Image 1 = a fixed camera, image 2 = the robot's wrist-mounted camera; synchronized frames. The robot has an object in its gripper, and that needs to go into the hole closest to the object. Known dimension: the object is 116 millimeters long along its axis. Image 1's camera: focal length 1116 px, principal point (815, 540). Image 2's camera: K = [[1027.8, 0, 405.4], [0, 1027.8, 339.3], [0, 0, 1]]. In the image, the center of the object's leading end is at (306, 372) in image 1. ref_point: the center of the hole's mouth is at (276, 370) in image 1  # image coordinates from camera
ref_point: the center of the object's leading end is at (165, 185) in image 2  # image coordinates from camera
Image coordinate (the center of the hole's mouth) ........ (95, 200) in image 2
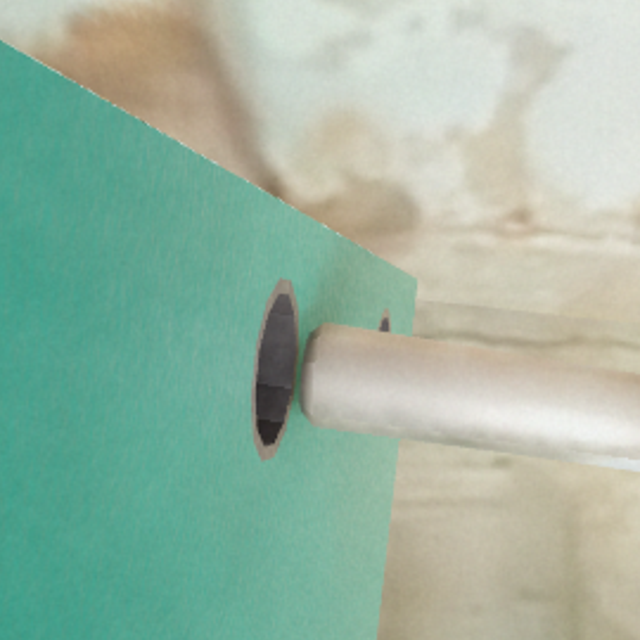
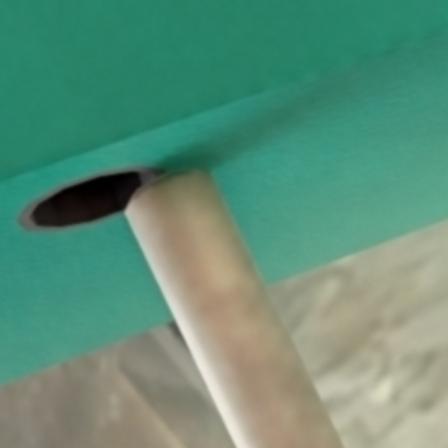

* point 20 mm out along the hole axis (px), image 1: (511, 406)
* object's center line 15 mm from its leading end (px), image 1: (471, 397)
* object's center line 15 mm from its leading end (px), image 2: (226, 313)
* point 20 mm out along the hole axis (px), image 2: (162, 378)
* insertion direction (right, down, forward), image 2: [-0.37, -0.92, 0.08]
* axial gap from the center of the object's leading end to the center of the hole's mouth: 1.0 mm
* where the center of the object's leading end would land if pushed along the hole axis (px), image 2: (161, 177)
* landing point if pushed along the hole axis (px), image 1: (295, 370)

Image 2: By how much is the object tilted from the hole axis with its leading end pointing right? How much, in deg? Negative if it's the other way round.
-4
